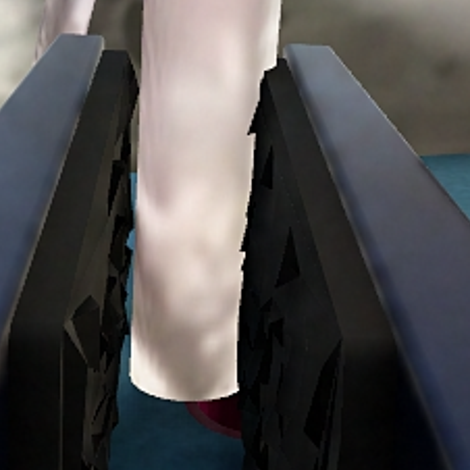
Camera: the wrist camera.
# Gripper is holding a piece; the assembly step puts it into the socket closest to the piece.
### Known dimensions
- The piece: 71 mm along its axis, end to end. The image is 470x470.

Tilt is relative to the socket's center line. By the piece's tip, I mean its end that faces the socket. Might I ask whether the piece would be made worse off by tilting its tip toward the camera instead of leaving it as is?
Yes
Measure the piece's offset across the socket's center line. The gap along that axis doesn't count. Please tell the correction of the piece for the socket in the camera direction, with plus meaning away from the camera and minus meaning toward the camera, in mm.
+1 mm
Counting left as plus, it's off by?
6 mm
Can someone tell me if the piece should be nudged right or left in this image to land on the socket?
It should be nudged right.
